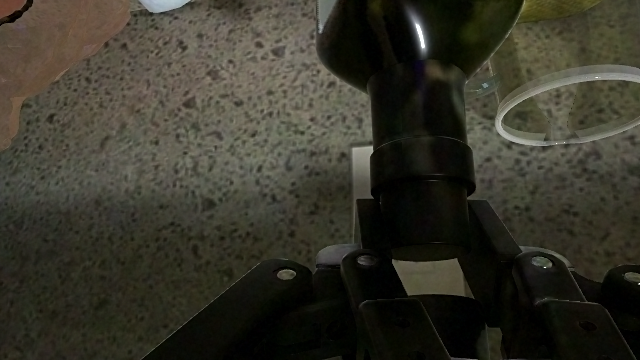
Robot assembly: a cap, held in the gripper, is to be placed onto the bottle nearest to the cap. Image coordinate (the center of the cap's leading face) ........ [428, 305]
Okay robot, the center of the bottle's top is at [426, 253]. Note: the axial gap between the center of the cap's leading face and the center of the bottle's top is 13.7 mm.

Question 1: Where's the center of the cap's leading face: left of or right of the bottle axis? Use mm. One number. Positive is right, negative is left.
-0.3
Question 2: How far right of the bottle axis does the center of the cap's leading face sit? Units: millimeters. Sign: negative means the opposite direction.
-0.3
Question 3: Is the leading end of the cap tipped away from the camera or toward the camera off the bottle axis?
away
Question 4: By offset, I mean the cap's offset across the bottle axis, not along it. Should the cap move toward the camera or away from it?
toward
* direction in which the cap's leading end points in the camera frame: [0.02, -0.90, 0.43]
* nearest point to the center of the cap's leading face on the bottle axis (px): [429, 303]
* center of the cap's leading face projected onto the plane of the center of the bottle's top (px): [425, 257]
